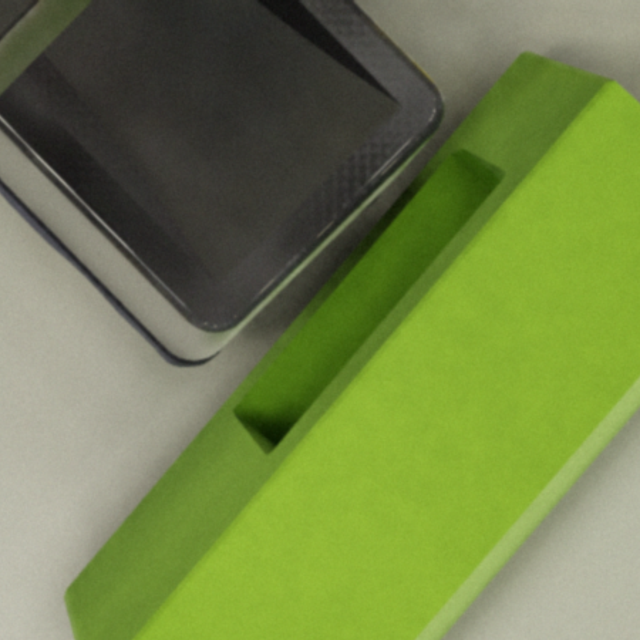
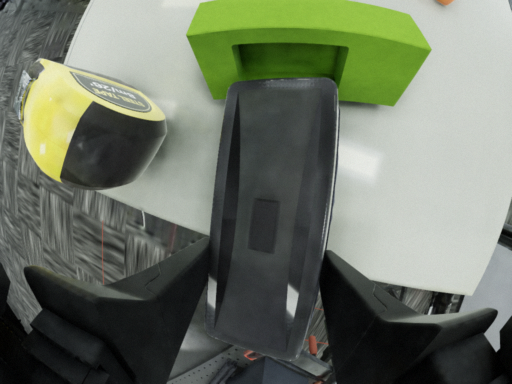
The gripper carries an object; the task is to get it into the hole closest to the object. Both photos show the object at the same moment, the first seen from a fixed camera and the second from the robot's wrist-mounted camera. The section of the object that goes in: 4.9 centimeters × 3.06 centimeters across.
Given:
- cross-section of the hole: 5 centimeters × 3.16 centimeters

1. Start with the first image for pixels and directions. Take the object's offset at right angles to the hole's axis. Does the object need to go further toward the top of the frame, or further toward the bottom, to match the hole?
Further toward the bottom

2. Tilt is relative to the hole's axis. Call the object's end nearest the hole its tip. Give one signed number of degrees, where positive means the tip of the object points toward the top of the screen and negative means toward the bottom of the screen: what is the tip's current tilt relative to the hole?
-5

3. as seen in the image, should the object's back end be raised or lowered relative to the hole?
it should be lowered.

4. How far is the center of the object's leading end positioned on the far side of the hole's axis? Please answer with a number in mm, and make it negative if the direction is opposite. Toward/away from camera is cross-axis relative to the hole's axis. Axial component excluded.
9

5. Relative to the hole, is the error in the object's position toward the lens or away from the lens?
Away from the lens

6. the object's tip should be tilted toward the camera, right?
no

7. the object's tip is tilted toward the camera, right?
yes

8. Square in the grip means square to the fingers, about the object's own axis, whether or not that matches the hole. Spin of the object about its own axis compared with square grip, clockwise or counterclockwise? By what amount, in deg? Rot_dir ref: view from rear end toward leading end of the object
19 degrees counterclockwise

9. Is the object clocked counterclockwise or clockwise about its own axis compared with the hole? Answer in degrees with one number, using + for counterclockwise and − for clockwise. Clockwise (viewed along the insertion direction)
14

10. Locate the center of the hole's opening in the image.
[364, 297]

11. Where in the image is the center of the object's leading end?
[321, 249]

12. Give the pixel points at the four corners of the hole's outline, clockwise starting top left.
[457, 145], [509, 172], [263, 461], [232, 410]

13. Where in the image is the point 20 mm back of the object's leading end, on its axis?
[221, 148]

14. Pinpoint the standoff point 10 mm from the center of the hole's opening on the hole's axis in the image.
[310, 251]

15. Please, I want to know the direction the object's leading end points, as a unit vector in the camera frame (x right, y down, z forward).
[0.70, 0.71, 0.00]

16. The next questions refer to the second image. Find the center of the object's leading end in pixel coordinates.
[288, 91]

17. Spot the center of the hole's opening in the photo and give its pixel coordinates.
[290, 68]

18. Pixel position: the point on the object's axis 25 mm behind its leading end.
[283, 141]

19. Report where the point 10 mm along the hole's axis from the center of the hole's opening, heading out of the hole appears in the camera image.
[291, 84]

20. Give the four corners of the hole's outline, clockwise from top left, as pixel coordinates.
[230, 44], [351, 47], [337, 92], [241, 90]

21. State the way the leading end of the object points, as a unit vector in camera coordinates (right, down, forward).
[0.11, -0.99, -0.02]

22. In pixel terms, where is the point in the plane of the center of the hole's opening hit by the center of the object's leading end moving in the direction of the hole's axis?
[288, 81]

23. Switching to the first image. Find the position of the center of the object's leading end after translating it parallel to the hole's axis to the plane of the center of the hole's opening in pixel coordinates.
[358, 280]

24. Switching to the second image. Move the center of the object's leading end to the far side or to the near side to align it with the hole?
near side
